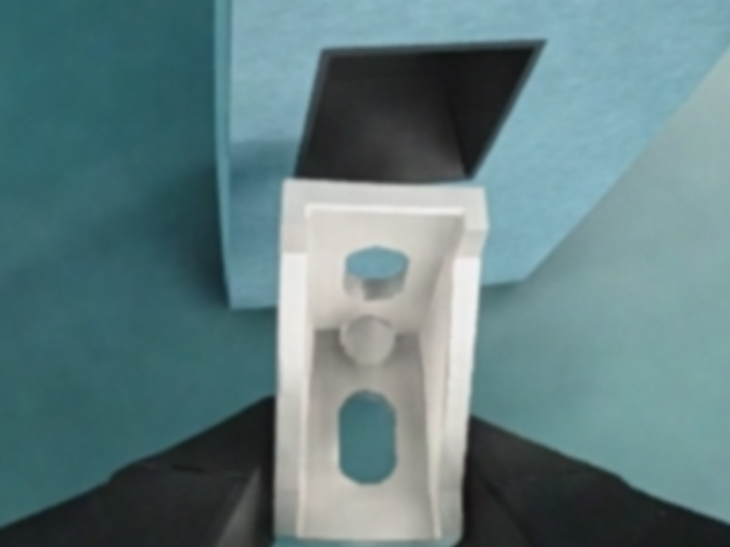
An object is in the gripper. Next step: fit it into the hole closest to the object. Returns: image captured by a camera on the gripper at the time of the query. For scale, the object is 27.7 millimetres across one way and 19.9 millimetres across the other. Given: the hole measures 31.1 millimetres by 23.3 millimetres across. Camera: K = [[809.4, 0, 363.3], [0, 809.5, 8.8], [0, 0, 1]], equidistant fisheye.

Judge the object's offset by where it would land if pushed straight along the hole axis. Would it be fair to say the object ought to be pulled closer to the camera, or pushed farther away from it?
pushed
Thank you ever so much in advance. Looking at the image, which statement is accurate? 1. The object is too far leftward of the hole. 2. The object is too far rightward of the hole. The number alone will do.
1
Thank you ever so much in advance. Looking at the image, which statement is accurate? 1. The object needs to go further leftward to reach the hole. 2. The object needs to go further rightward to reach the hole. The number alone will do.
2
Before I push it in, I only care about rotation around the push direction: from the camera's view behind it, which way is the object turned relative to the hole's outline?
Counterclockwise
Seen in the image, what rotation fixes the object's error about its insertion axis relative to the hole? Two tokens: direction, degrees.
clockwise 4
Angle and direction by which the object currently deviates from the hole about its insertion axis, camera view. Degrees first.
4° counterclockwise
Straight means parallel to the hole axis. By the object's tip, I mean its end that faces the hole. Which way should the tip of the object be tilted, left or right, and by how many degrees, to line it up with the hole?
Left, 7 degrees
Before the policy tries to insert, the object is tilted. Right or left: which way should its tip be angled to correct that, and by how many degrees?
Left, 7 degrees
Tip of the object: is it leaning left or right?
Right.
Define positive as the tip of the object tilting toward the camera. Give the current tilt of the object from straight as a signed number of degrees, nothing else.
-13
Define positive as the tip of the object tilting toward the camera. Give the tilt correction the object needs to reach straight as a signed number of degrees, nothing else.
13
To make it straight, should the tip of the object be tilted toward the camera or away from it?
The tip should be tilted 13° toward the camera.
